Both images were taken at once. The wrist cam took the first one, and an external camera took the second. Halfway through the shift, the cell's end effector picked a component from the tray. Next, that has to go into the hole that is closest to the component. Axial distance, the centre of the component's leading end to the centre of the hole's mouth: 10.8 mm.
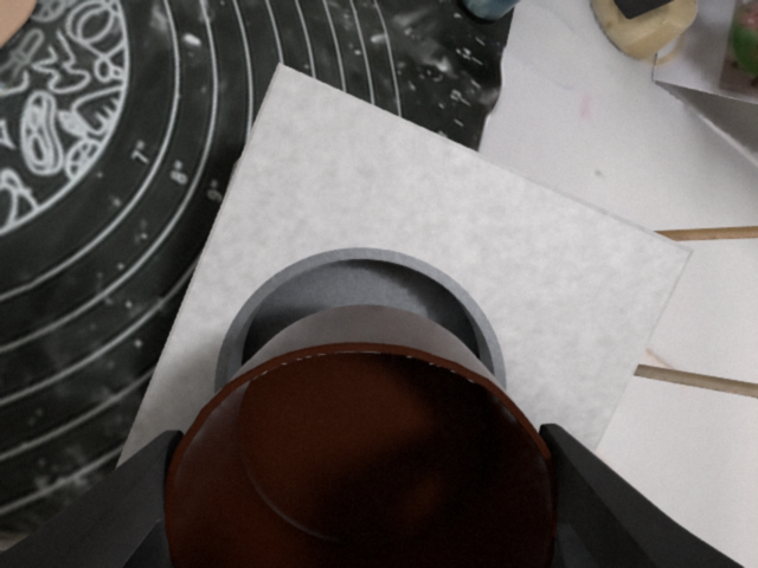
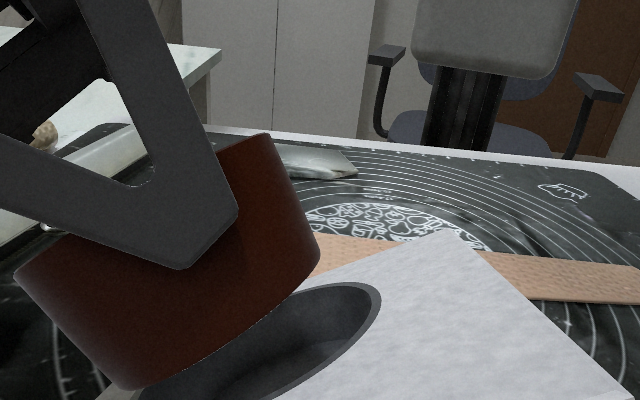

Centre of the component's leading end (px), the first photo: (365, 428)
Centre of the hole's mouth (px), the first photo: (361, 393)
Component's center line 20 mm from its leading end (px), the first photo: (363, 484)
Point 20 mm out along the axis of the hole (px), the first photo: (361, 424)
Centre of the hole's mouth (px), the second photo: (257, 341)
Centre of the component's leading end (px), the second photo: (225, 311)
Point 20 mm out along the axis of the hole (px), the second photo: (226, 269)
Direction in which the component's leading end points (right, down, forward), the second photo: [0.51, 0.85, 0.10]
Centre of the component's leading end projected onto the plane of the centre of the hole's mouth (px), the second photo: (242, 350)
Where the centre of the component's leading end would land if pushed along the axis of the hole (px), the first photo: (365, 411)
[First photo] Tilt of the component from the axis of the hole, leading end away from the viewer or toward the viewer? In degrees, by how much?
9° toward
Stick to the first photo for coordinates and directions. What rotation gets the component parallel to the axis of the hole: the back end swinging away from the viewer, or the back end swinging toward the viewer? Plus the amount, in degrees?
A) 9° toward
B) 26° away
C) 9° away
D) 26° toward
A
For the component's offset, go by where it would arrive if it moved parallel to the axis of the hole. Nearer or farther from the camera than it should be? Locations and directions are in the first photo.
farther
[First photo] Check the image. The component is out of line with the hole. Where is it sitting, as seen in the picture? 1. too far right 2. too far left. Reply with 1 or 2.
1
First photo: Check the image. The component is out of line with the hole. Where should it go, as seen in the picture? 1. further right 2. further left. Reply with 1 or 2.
2
